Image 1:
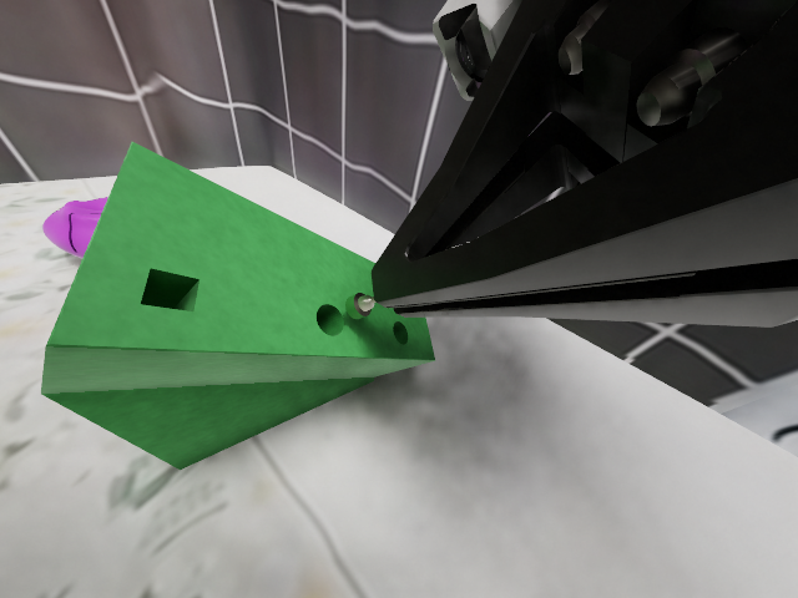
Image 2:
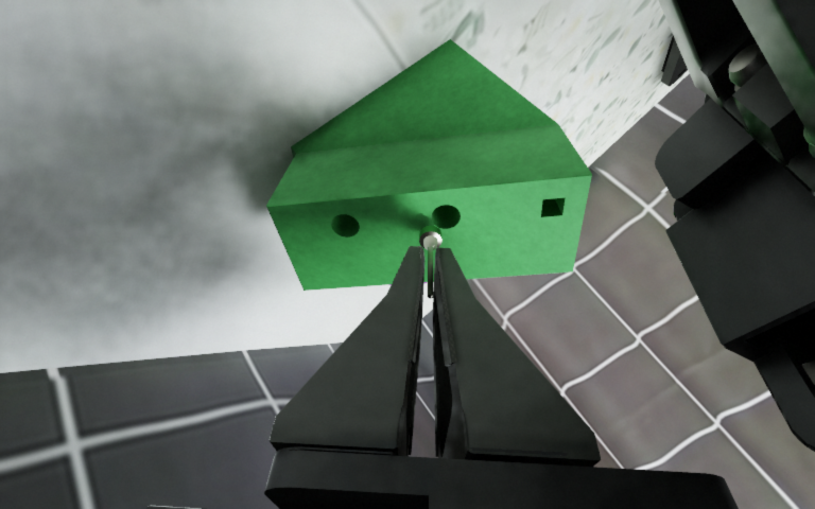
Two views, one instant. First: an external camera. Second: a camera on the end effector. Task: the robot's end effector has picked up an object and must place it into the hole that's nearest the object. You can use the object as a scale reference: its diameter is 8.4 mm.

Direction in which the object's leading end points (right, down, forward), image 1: [-0.79, 0.31, 0.52]
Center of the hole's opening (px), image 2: (445, 217)
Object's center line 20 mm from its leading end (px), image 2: (430, 268)
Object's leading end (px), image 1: (354, 307)
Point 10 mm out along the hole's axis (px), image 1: (351, 309)

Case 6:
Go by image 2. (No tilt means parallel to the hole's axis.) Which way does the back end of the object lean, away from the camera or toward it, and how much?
Toward the camera, 3 degrees.
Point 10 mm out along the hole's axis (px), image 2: (446, 233)

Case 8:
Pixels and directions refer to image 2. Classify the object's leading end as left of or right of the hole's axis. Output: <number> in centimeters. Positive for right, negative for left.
-0.6

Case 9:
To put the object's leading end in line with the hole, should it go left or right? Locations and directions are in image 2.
Right
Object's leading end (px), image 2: (430, 234)
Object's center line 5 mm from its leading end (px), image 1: (365, 303)

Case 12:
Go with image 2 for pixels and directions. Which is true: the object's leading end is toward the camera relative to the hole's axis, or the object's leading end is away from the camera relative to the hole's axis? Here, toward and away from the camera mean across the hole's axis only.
Away

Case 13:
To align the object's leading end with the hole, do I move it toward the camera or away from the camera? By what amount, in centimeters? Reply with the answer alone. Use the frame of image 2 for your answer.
0.4 cm toward
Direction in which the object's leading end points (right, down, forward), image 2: [0.05, -0.61, 0.79]
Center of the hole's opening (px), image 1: (330, 319)
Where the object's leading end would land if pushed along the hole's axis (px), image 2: (430, 226)
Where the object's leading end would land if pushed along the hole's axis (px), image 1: (344, 312)

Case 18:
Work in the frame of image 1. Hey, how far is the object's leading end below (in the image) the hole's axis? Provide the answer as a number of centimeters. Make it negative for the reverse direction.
0.0
